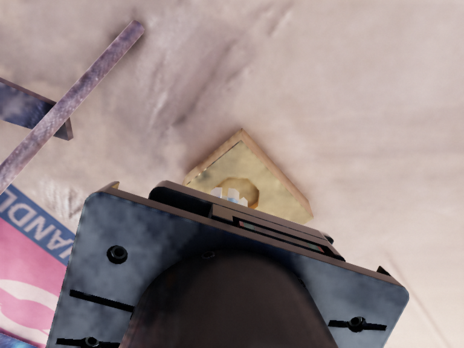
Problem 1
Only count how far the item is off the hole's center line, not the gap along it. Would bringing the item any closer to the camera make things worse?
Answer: Yes

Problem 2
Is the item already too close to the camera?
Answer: Yes

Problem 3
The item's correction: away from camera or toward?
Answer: Away from the camera.

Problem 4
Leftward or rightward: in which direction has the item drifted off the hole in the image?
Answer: Leftward

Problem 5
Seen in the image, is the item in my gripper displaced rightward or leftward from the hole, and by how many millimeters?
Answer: Leftward, 7.4 mm
